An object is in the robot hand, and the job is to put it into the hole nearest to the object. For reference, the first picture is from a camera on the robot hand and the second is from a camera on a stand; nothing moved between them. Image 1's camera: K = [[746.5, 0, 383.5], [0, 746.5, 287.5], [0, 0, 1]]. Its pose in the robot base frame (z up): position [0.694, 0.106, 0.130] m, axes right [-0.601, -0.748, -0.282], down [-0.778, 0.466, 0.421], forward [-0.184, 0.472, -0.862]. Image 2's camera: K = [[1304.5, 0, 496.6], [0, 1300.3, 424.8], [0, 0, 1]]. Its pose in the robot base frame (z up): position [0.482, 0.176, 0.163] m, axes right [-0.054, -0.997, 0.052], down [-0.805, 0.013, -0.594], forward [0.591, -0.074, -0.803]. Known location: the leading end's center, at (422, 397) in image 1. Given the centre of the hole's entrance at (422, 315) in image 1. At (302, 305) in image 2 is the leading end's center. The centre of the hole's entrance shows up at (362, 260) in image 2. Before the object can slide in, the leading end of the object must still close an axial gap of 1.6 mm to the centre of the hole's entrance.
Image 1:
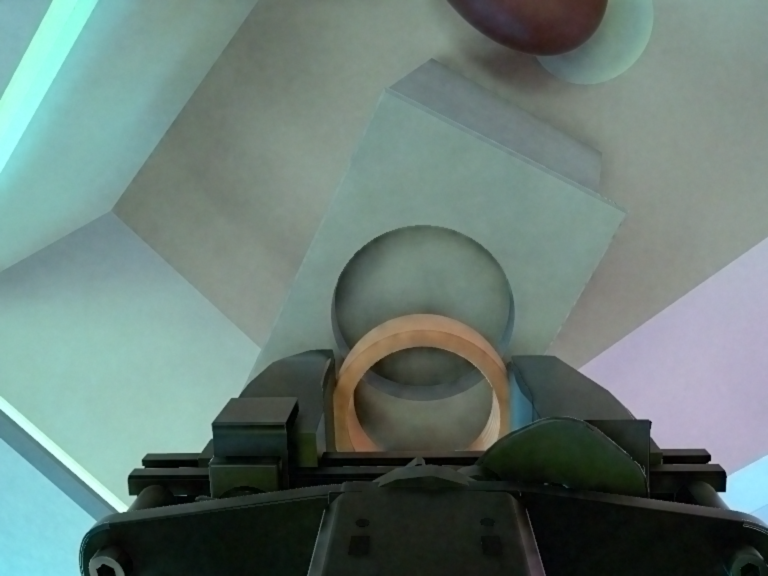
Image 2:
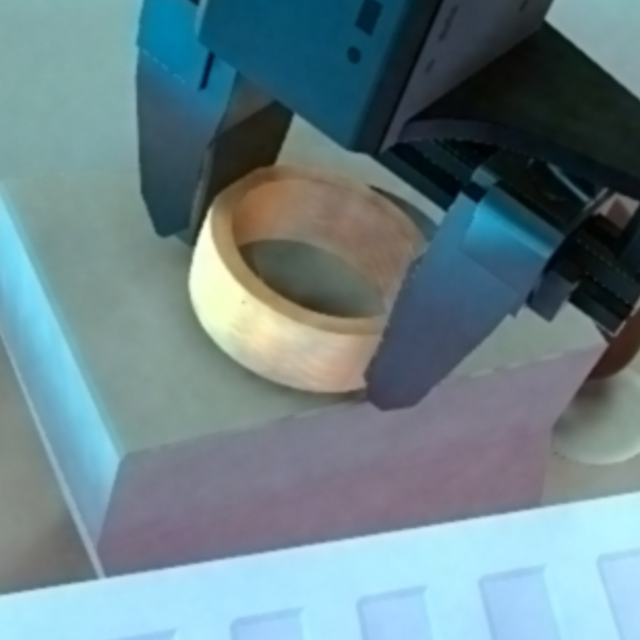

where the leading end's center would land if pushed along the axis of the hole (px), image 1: (422, 394)
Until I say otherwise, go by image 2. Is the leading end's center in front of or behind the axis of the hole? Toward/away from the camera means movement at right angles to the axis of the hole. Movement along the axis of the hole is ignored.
in front
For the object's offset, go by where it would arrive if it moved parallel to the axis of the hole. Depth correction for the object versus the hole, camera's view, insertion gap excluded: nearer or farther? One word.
farther
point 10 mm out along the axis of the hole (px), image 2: (377, 224)
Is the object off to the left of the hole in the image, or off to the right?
It's off to the left.
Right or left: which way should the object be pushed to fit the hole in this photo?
It should be pushed to the right.
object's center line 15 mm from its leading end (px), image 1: (423, 420)
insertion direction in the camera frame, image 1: [0.03, -0.26, 0.97]
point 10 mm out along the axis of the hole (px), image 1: (423, 329)
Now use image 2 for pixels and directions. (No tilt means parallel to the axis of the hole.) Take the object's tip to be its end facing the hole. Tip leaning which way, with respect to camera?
Toward the camera.
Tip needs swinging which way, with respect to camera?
Away from the camera.
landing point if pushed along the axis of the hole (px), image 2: (299, 311)
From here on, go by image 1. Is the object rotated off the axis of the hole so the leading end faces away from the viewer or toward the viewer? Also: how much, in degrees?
away, 4 deg
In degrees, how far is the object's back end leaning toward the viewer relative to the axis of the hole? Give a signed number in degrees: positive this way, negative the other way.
4
